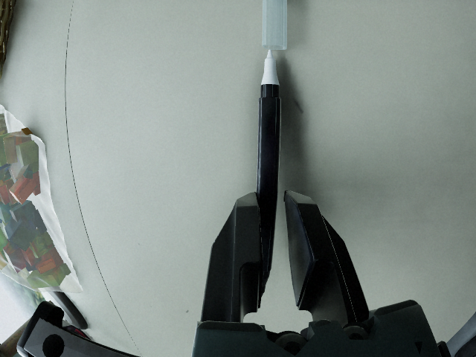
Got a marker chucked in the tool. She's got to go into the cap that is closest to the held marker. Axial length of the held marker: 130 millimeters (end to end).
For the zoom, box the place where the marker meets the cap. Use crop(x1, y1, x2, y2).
crop(210, 0, 310, 100)
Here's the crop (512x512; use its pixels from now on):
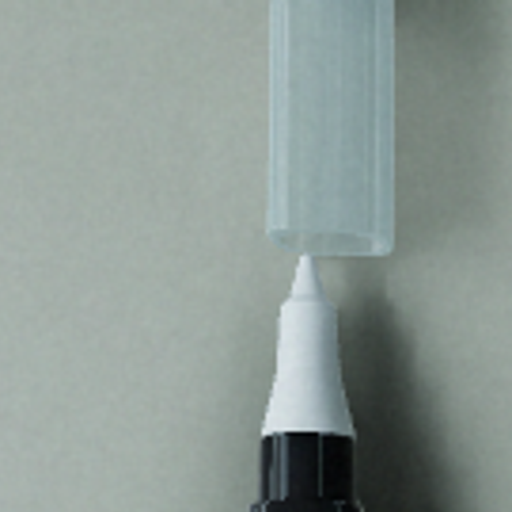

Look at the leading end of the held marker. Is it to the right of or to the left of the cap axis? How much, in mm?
2.0 mm left

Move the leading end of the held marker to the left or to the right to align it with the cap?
Right

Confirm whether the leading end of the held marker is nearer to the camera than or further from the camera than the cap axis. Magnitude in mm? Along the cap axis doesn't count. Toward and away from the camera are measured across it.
2.1 mm further

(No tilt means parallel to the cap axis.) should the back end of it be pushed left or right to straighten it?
left

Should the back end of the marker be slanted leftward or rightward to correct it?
It should be slanted leftward.
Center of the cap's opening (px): (331, 243)
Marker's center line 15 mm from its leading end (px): (308, 413)
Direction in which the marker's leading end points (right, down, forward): [0.01, -0.97, -0.23]

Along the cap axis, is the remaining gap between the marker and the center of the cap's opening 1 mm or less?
Yes
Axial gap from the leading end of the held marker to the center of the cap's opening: 0.5 mm
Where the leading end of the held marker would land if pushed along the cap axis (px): (307, 247)
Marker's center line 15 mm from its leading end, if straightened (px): (303, 416)
